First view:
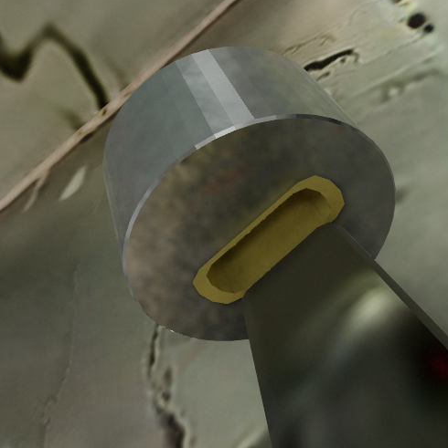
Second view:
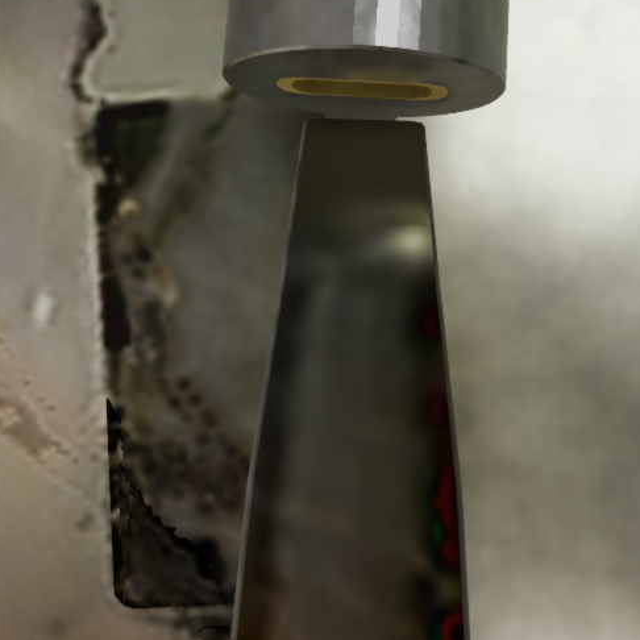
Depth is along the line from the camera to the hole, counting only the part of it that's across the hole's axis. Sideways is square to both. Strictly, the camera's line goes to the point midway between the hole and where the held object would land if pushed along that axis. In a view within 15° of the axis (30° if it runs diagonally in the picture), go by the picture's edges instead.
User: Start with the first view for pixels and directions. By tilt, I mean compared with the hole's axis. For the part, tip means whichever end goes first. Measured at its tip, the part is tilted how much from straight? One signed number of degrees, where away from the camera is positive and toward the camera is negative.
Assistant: +9°
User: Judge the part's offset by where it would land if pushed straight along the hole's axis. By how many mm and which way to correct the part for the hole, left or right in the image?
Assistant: 2.2 mm left
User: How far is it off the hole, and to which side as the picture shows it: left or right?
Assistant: 2.2 mm to the right
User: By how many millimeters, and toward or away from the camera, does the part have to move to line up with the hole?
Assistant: 3.6 mm toward the camera.
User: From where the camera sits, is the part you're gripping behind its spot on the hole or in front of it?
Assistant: Behind
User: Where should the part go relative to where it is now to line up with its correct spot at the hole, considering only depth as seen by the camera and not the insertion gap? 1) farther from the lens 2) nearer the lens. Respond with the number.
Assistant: 2
